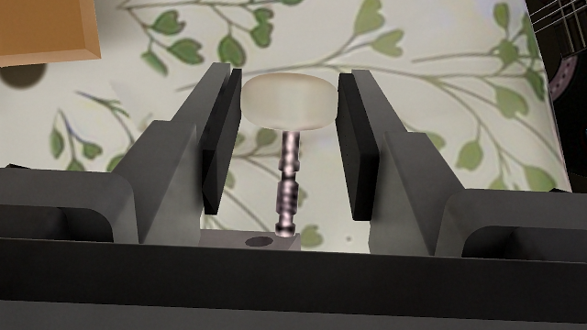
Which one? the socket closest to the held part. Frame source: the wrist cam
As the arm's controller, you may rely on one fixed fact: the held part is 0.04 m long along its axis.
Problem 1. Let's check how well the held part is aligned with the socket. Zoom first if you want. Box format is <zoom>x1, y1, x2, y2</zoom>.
<zoom>220, 80, 430, 290</zoom>
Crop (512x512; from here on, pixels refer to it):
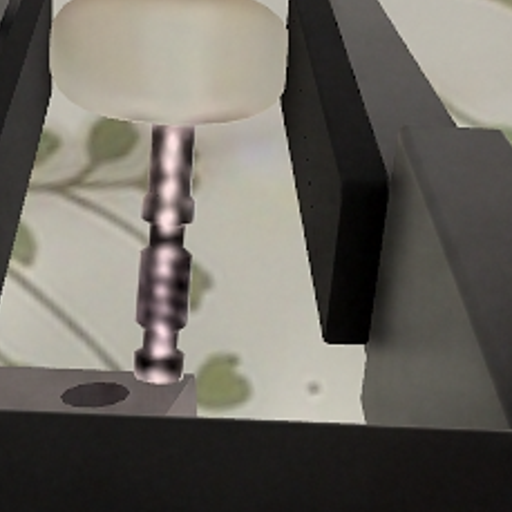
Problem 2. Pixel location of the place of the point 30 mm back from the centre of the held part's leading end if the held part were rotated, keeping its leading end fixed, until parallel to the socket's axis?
(141, 84)
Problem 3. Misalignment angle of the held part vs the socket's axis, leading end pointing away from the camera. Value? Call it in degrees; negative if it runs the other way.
-4
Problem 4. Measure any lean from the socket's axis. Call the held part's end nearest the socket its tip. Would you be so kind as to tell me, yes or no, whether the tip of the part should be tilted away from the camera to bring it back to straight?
Yes
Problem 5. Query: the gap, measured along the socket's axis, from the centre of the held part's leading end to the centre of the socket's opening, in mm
3.7 mm
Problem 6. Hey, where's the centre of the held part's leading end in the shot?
(158, 376)
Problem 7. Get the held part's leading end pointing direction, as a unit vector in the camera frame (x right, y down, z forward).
[-0.05, 0.99, 0.16]
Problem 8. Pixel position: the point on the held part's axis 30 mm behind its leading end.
(174, 82)
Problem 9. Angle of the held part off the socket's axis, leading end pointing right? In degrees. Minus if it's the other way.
-6
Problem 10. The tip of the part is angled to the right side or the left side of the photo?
It is angled to the left side.
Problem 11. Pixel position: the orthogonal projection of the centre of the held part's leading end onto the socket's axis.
(92, 361)
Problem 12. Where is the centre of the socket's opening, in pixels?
(95, 394)
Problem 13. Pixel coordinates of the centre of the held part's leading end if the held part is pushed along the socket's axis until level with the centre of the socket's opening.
(160, 410)
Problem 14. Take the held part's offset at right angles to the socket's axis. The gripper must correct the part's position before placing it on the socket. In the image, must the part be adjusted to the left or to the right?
To the left
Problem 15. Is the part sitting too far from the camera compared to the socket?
No
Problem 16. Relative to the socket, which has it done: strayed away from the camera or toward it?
toward
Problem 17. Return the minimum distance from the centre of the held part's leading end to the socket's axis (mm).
8.8 mm
